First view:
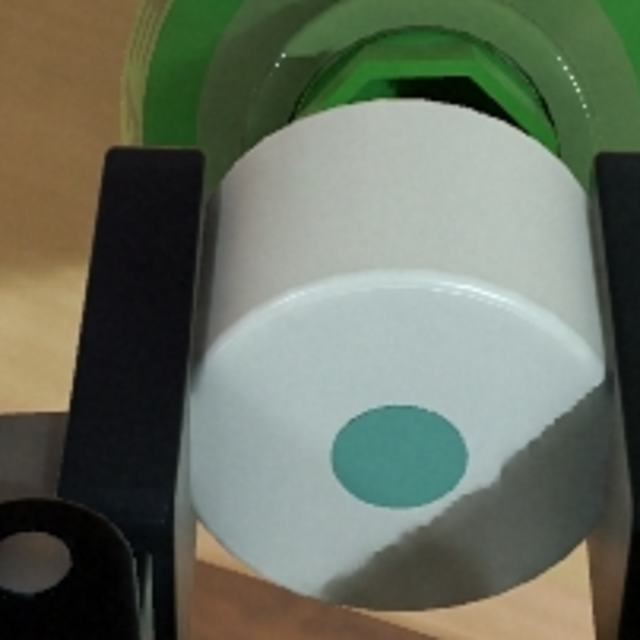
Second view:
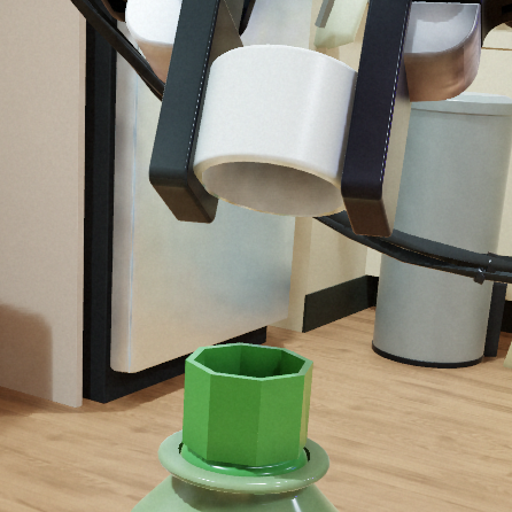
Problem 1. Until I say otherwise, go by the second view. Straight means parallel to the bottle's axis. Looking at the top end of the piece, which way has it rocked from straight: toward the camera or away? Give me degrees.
Away from the camera, 27°

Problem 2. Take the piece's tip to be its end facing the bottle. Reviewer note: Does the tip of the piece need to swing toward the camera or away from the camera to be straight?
The tip needs to swing 27° away from the camera.

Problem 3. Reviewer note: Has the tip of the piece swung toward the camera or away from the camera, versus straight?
The tip has swung 27° toward the camera.

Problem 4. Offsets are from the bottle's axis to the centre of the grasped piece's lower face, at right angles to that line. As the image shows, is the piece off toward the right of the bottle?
Yes

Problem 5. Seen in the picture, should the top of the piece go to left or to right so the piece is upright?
left

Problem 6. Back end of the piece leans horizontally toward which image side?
Right

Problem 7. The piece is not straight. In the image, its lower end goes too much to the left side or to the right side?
left
